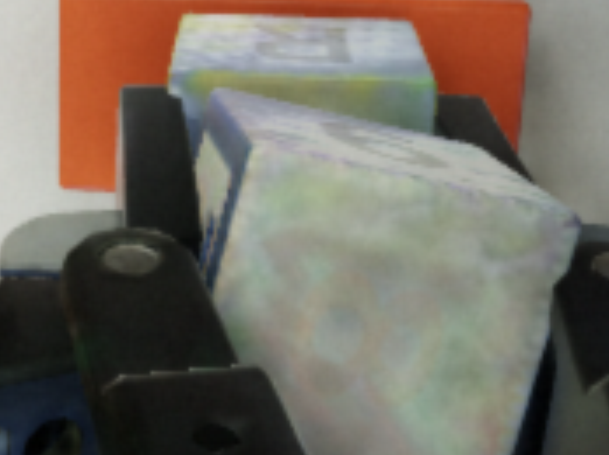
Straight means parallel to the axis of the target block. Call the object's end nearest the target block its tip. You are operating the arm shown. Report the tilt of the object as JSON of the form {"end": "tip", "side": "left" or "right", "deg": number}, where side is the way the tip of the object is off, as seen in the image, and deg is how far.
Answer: {"end": "tip", "side": "left", "deg": 8}
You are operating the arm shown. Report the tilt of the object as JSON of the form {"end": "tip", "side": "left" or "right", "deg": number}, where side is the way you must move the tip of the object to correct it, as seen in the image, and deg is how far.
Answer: {"end": "tip", "side": "right", "deg": 8}
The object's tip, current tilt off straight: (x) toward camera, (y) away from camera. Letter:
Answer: y
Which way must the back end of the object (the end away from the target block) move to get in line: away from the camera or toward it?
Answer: Away from the camera
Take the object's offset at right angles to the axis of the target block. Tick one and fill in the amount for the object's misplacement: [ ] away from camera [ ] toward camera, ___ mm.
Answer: Away from camera, 1.8 mm
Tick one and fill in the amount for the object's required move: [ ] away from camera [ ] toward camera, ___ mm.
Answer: Toward camera, 1.8 mm
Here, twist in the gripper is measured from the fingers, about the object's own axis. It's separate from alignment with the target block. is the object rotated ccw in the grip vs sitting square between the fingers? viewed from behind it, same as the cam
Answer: no
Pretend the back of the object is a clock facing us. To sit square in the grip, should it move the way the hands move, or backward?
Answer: It should move backward, 12°.
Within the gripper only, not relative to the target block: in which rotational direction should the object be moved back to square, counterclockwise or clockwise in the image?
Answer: Counterclockwise
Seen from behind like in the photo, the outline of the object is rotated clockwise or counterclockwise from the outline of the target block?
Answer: clockwise
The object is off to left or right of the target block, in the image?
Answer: Right
